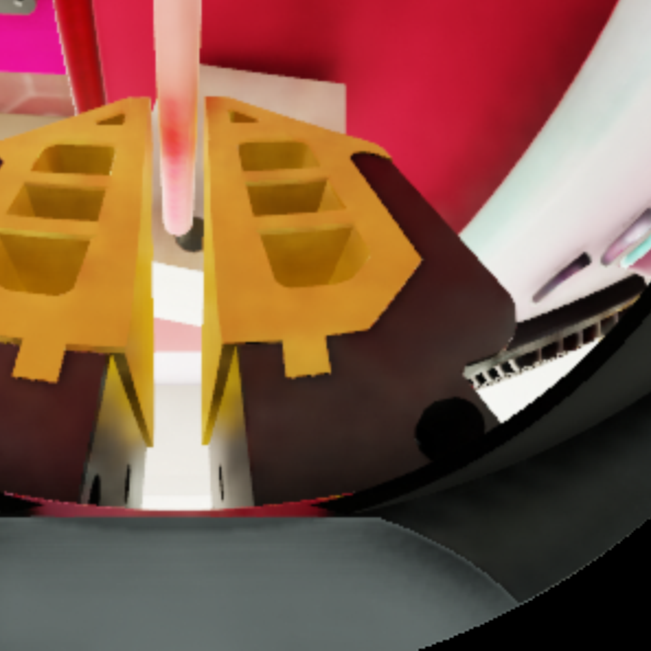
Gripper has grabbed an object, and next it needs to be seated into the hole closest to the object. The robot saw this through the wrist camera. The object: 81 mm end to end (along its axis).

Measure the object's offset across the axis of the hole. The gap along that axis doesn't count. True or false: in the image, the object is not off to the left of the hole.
False
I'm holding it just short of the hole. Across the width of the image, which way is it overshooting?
To the left.
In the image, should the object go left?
No
